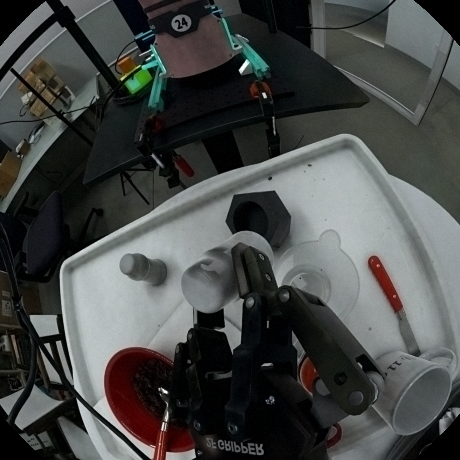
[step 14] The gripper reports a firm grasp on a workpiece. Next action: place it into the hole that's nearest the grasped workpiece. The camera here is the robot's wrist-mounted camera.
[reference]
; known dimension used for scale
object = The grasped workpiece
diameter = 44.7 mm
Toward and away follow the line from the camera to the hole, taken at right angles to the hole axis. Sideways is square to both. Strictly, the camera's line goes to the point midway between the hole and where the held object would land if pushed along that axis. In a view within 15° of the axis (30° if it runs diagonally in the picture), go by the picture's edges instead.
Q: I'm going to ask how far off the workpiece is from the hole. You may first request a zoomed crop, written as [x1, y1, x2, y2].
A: [170, 120, 410, 360]
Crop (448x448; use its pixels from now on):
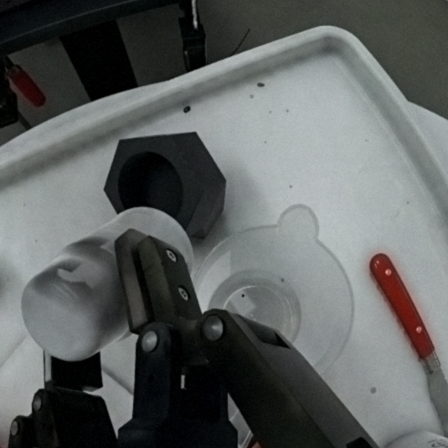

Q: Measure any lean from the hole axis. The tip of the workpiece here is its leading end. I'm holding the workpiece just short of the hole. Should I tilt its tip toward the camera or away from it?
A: Toward the camera.

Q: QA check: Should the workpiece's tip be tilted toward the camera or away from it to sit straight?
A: The tip should be tilted 10.3° toward the camera.

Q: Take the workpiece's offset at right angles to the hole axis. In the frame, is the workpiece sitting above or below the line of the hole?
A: Below

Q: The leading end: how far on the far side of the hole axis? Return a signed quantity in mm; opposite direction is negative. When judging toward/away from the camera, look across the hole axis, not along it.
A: -18

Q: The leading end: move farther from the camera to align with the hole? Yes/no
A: Yes
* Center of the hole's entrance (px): (148, 190)
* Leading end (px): (147, 254)
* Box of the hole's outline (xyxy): [118, 151, 182, 227]
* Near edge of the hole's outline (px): (178, 174)
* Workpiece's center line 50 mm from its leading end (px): (88, 298)
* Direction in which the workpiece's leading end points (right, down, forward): [0.48, -0.19, 0.86]
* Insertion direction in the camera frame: [0.62, -0.22, 0.75]
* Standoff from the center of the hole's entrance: 48 mm
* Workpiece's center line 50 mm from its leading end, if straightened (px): (69, 298)
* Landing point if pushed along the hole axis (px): (194, 226)
